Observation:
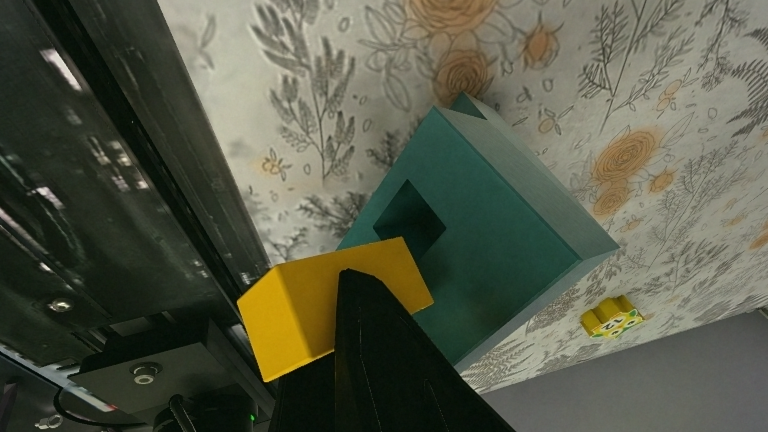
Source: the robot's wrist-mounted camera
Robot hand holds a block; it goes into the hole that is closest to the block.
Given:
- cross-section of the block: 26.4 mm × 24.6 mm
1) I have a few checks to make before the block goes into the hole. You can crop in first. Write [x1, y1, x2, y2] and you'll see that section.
[160, 62, 530, 432]
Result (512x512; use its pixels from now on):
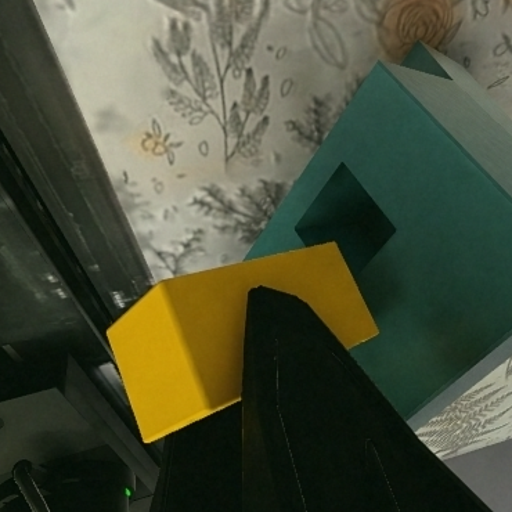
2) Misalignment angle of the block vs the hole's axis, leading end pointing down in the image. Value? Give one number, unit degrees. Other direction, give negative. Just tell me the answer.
-4
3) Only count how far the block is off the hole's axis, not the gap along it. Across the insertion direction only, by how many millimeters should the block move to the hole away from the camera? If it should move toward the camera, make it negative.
+0.8 mm
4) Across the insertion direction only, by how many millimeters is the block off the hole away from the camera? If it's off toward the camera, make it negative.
-0.8 mm
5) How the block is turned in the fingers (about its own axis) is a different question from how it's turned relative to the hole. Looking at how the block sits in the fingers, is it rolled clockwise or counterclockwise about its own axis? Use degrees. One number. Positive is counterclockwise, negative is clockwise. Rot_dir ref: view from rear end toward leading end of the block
-3
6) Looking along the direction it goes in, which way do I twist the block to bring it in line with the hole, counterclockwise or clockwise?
Twist it 15° counterclockwise.
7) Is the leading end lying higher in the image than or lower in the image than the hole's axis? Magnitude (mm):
19.4 mm lower
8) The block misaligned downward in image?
Yes
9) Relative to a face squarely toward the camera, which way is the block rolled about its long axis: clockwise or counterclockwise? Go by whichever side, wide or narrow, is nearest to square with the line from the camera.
counterclockwise
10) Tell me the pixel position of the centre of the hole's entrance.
(340, 229)
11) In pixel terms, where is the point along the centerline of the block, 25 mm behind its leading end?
(251, 331)
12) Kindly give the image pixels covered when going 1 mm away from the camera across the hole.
2.7
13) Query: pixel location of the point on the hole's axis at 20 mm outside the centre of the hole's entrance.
(288, 233)
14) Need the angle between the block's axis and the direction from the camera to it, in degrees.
44
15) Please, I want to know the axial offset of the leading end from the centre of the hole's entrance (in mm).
11.9
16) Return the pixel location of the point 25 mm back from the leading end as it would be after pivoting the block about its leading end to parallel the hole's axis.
(248, 322)
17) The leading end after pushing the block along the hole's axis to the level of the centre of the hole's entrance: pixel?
(354, 298)
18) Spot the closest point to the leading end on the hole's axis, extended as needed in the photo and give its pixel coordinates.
(310, 231)
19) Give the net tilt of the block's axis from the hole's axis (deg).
4
